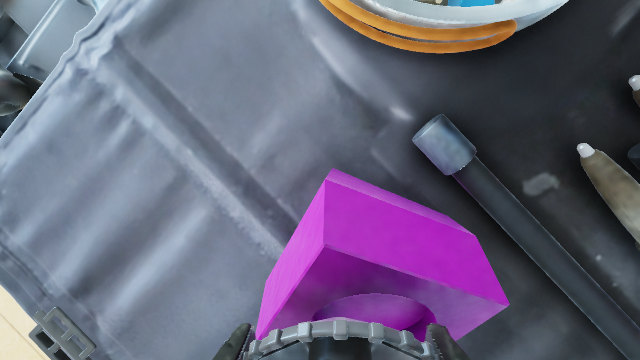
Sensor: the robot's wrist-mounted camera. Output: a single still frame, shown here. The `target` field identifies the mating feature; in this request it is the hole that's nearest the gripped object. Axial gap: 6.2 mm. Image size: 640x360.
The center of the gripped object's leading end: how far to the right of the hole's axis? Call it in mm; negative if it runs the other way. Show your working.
Leading end at [339, 325], hole at [372, 329]
Gap along the axis ≈ 6.2 mm
Pushed straight in, it lands at [339, 307]
Its miss has a component of 31.6 px left
Scale that way ≈ 2.99 px/mm
Offset = 31.6 / 2.99 = 10.6 mm
=> -10.6

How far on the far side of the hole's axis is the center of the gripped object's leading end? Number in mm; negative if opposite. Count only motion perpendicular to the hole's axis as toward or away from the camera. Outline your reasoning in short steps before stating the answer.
Leading end at [339, 325], hole at [372, 329]
Gap along the axis ≈ 6.2 mm
Pushed straight in, it lands at [339, 307]
Its miss has a component of 23.6 px to the near side
Scale that way ≈ 1.59 px/mm
Offset = 23.6 / 1.59 = 14.8 mm
=> -14.8

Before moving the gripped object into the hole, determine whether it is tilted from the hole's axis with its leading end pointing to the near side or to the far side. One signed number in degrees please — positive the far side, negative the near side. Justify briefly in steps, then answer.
If it were straight, the gripped object would be seen about 62° from end-on
It's seen about 64° from end-on
Its rear end leans 64 - 62 = 2° to the far side, so its leading end points to the near side
=> -2
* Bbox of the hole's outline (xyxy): [309, 293, 437, 358]
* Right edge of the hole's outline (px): [436, 328]
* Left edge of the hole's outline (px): [309, 331]
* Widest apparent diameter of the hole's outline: 128 px
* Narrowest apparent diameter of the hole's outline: 65 px
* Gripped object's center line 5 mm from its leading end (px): [339, 342]
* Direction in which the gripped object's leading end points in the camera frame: [0.03, -0.63, 0.78]
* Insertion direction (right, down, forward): [0.03, -0.60, 0.80]
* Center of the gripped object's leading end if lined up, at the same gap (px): [374, 348]
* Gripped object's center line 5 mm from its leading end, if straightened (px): [339, 342]
